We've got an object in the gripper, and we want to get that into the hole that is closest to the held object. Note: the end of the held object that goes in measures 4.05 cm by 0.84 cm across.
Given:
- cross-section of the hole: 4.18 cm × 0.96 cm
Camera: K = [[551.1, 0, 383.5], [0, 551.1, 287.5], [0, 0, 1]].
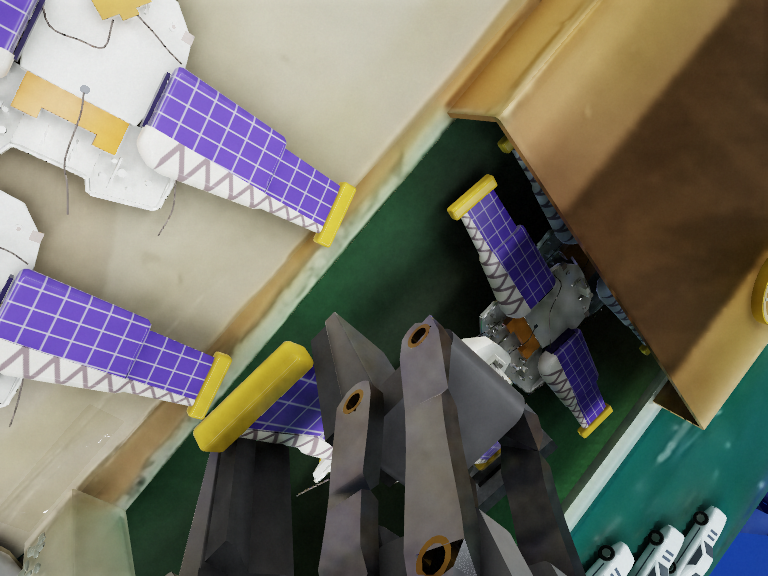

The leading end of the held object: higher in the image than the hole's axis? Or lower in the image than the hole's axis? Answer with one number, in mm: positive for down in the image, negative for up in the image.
-9.8

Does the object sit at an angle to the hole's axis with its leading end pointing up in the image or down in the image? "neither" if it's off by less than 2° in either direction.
up

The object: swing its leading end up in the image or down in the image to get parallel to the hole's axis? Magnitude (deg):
7° down

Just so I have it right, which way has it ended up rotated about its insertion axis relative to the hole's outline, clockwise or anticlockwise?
Clockwise

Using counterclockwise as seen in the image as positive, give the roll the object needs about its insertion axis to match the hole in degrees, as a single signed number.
2

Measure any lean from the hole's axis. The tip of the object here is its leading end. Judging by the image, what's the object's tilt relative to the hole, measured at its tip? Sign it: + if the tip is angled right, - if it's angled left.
2°

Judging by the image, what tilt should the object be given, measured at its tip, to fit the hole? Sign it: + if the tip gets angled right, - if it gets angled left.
-2°

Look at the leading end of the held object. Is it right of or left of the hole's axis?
right

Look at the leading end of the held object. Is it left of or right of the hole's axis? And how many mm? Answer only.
9.3 mm right
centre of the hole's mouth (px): x=492, y=466
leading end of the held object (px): x=499, y=449
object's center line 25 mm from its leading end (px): x=490, y=447
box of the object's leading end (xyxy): [475, 426, 523, 471]
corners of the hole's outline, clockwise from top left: x=468, y=480, x=508, y=443, x=517, y=453, x=476, y=490
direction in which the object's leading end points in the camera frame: [0.42, 0.30, 0.85]
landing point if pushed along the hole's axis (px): x=503, y=452
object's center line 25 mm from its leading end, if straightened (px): x=491, y=443
